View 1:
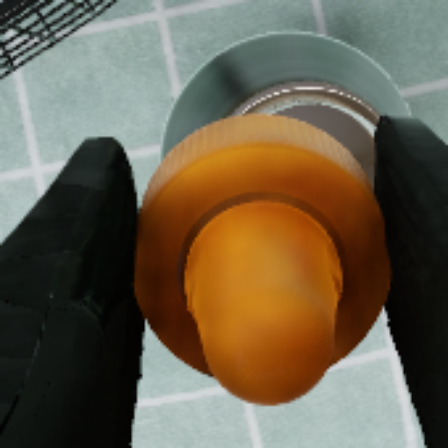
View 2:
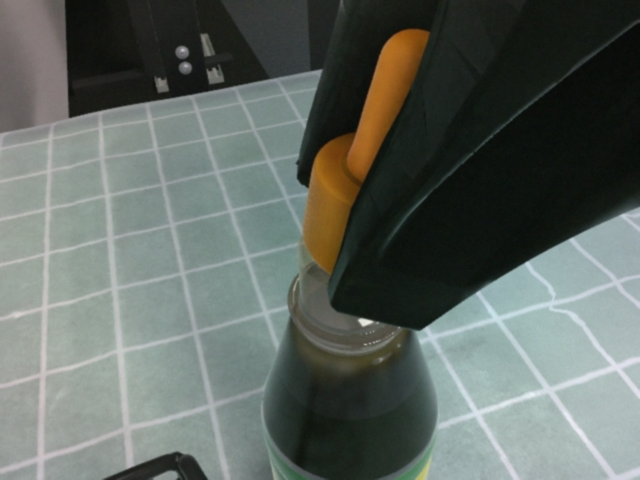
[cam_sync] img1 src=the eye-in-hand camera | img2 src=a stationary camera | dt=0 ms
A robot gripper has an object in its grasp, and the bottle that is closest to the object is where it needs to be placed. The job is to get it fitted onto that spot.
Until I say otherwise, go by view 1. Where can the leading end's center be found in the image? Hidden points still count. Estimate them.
(258, 230)
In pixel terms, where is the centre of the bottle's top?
(307, 182)
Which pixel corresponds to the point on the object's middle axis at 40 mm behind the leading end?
(269, 346)
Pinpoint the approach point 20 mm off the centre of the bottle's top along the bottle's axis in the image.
(317, 195)
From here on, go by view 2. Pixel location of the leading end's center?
(375, 238)
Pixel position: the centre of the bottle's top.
(350, 288)
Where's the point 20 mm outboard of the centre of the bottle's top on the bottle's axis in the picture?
(350, 229)
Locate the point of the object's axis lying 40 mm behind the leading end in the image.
(414, 60)
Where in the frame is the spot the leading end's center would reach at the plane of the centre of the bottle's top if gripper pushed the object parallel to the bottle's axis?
(372, 311)
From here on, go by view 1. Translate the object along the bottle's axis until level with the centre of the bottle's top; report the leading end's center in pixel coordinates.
(256, 209)
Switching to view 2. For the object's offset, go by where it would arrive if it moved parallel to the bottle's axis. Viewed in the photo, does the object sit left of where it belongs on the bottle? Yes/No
No
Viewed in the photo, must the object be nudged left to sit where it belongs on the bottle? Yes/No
Yes
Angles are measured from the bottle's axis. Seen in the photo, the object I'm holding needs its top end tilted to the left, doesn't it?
Yes
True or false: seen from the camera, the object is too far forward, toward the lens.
True
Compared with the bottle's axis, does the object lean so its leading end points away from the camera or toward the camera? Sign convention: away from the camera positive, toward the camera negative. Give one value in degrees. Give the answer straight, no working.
-2
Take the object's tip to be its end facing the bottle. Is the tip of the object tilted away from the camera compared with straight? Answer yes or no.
no
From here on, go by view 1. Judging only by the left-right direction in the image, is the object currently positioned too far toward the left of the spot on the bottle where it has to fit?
Yes
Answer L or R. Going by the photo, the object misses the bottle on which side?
L
